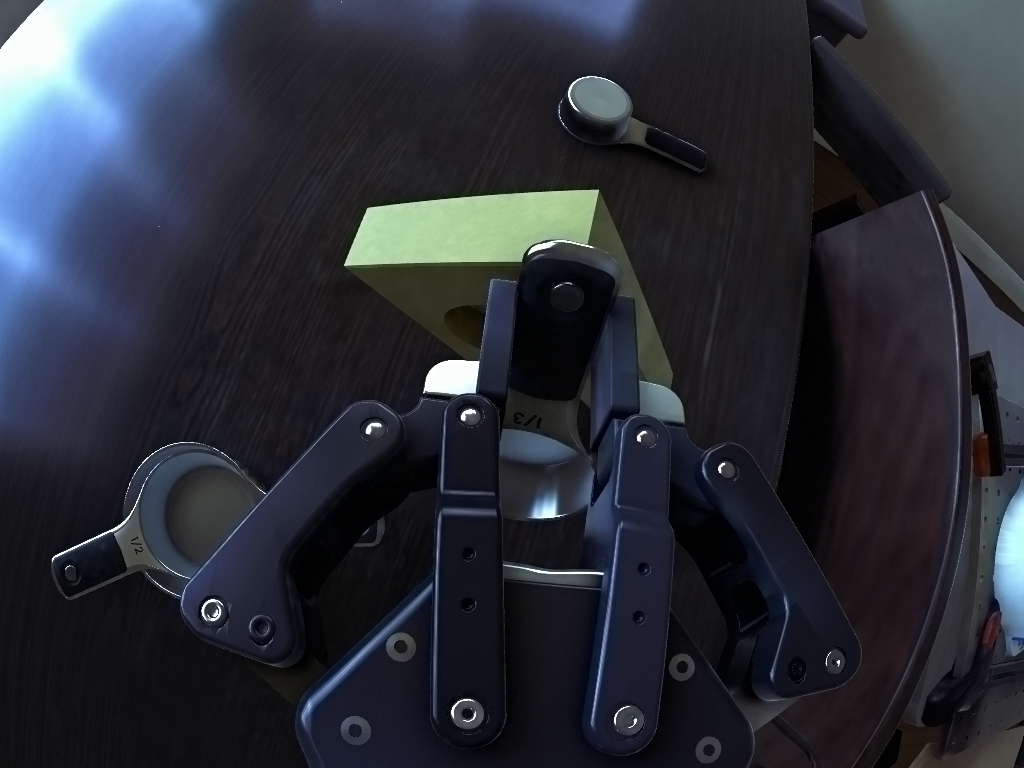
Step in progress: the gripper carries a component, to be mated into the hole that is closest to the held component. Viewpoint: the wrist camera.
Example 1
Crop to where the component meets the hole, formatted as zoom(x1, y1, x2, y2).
zoom(380, 200, 700, 520)
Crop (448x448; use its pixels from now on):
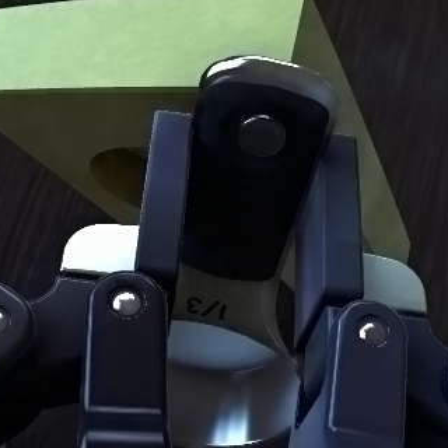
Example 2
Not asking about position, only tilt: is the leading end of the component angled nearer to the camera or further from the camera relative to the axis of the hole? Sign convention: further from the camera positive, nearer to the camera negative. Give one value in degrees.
28
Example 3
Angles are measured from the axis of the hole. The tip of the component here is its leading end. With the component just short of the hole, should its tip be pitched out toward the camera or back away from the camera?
Out toward the camera
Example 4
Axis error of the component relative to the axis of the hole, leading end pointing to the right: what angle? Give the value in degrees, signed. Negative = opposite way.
-1
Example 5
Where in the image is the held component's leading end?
[205, 311]
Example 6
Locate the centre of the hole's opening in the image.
[190, 194]
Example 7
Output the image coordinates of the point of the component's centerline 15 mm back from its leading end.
[197, 354]
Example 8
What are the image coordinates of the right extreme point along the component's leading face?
[300, 333]
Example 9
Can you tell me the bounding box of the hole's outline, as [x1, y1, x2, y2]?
[88, 146, 294, 232]
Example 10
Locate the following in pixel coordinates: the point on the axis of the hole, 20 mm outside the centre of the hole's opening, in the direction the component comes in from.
[174, 257]
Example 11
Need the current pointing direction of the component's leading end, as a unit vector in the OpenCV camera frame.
[0.17, -0.73, 0.67]
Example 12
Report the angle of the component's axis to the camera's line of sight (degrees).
52
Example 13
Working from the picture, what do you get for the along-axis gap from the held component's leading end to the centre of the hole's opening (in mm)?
34
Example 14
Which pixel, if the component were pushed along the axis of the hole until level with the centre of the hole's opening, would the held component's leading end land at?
[231, 204]
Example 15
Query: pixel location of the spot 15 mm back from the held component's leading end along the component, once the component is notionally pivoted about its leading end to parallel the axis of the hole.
[193, 362]
